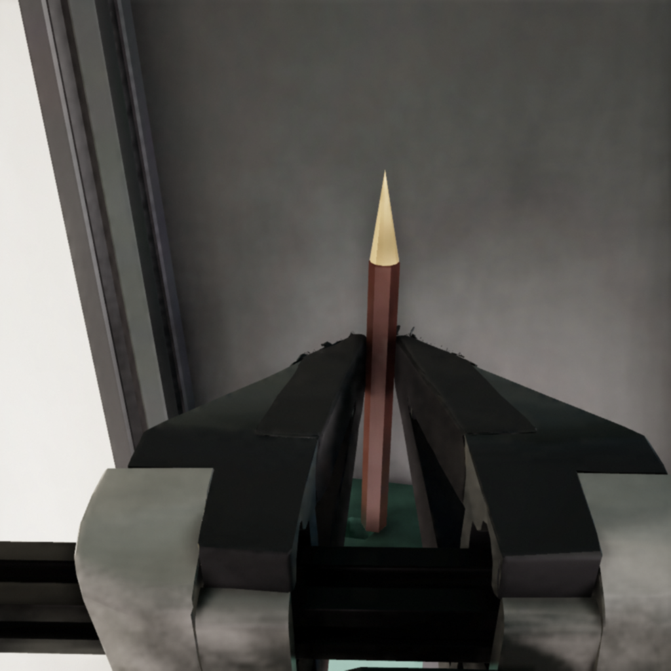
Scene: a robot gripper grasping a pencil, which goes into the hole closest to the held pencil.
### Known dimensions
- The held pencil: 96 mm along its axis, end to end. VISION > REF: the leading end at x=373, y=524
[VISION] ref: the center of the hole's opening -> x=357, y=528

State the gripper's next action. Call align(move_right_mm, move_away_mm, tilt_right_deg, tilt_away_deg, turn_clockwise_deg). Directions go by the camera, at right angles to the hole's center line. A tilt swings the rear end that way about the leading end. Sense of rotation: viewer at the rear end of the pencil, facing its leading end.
align(-4.3, 0.1, 0, 7, 0)
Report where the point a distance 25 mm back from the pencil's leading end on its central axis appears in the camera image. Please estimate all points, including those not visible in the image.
x=377, y=449
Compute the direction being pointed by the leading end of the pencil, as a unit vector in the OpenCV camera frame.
[-0.01, 0.89, 0.45]
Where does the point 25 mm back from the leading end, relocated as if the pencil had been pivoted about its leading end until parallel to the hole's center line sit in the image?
x=377, y=442
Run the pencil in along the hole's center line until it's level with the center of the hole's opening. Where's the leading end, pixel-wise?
x=373, y=529
